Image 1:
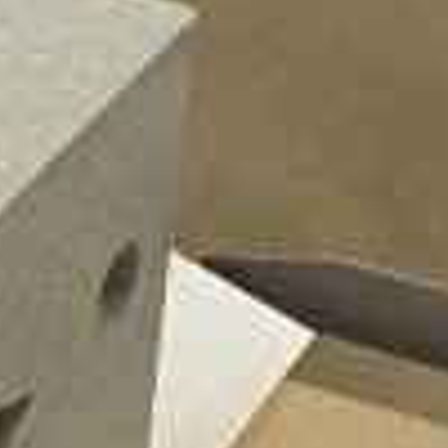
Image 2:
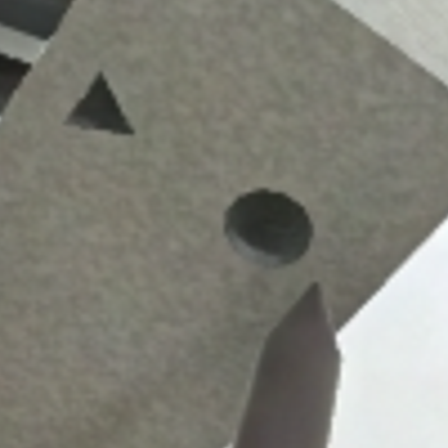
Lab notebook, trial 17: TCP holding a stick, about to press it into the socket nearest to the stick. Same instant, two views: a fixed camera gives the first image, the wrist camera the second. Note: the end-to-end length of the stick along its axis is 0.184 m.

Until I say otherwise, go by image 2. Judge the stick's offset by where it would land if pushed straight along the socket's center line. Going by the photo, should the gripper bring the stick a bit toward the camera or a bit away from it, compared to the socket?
A bit toward the camera, 1.0 mm.
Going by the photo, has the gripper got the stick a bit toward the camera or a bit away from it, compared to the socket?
A bit away from the camera, 1.0 mm.
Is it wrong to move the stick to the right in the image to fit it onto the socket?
Yes
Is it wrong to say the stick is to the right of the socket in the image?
No
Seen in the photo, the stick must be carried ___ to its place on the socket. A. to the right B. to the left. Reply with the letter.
B
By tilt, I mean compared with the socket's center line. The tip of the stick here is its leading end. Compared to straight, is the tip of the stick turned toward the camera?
No
